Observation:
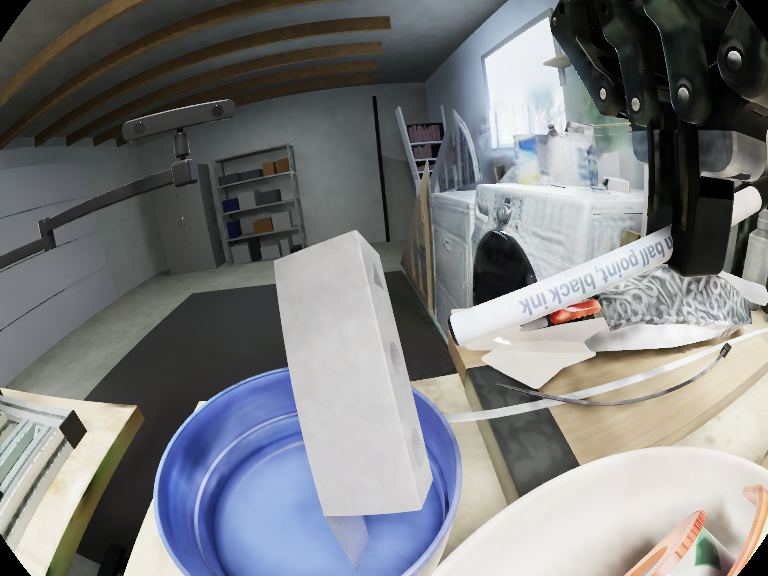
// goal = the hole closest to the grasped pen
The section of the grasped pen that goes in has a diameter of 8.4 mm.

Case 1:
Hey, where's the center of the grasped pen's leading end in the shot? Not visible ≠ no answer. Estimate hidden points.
[451, 332]
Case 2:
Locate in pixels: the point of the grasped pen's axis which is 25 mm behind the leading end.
[543, 297]
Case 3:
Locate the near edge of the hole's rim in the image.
[392, 363]
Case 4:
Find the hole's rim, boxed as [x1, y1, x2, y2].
[390, 341, 403, 381]
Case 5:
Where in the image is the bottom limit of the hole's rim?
[402, 381]
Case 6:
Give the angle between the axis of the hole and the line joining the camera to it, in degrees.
77
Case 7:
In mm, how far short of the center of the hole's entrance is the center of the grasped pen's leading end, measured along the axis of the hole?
15.3 mm
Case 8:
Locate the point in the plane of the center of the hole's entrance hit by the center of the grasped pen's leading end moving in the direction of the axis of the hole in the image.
[395, 347]
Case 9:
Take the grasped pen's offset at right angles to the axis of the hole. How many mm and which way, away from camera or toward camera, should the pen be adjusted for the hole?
1.7 mm toward the camera.
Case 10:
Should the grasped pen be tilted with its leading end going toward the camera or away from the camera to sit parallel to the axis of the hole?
toward
